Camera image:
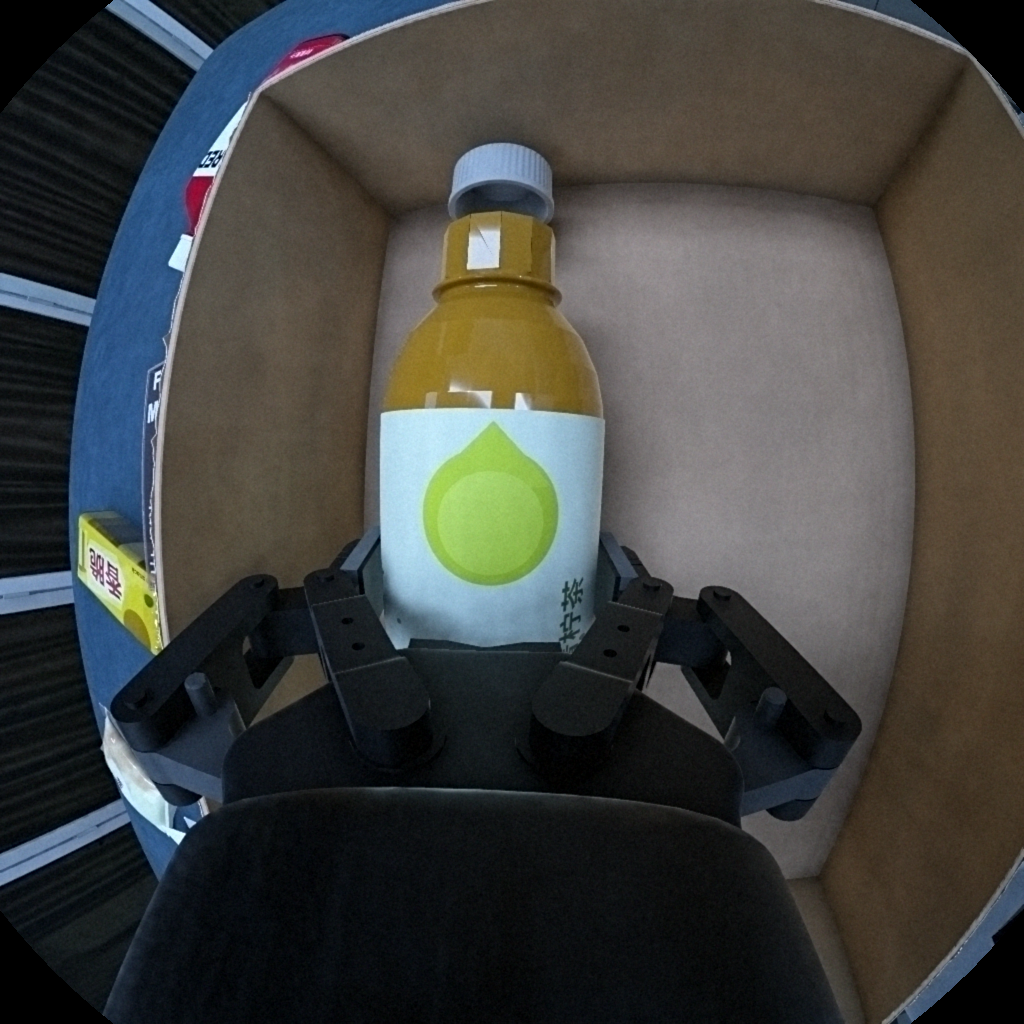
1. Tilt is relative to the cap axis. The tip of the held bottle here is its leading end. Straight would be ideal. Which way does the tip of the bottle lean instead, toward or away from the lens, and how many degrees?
Toward the lens, 7°

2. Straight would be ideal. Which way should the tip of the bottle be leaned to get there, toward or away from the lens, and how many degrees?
Away from the lens, 7°

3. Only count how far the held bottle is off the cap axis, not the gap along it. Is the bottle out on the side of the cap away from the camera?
No
